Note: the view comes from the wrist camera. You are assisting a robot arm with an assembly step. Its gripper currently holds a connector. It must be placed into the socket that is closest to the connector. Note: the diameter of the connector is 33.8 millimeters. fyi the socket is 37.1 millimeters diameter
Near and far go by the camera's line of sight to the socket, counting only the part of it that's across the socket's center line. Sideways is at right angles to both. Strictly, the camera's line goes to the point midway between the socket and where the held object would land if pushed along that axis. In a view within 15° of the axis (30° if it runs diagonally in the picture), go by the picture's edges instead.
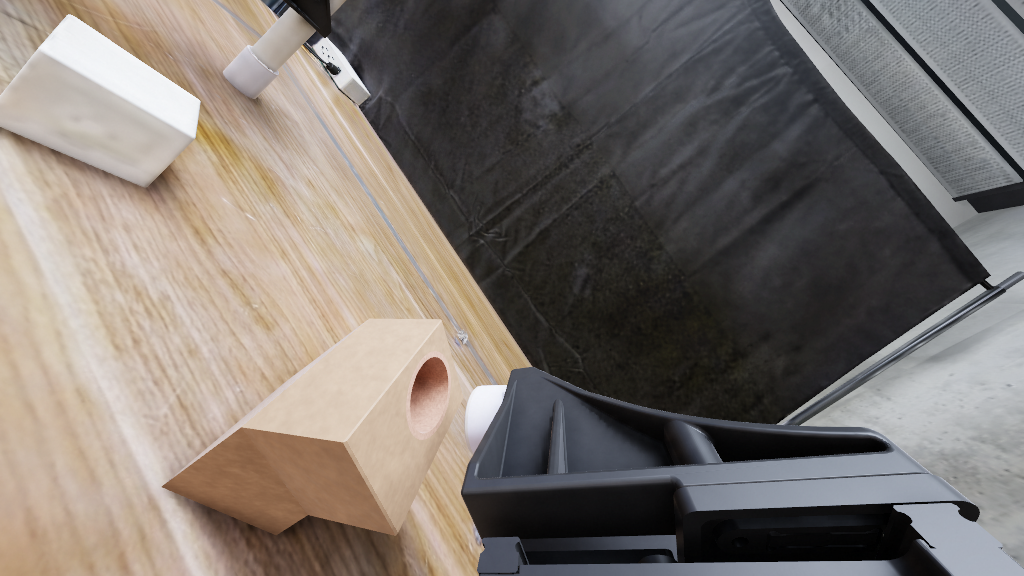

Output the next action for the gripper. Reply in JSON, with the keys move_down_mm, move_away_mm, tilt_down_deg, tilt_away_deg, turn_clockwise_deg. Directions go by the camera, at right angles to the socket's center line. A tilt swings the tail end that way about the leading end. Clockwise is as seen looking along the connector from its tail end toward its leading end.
{"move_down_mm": -10.3, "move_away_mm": -11.3, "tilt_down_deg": 5, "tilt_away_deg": 4, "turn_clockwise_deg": 0}
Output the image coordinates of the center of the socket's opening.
[431, 393]
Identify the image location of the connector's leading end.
[478, 419]
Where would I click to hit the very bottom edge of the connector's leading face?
[476, 457]
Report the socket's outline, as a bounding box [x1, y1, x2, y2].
[410, 357, 448, 432]
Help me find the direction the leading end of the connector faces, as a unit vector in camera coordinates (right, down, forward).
[-0.94, 0.12, 0.31]
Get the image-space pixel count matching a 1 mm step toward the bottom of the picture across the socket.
2.1
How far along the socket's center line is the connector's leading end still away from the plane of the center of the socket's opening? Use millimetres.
23.5 mm
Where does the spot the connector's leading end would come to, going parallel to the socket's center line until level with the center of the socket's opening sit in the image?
[438, 415]
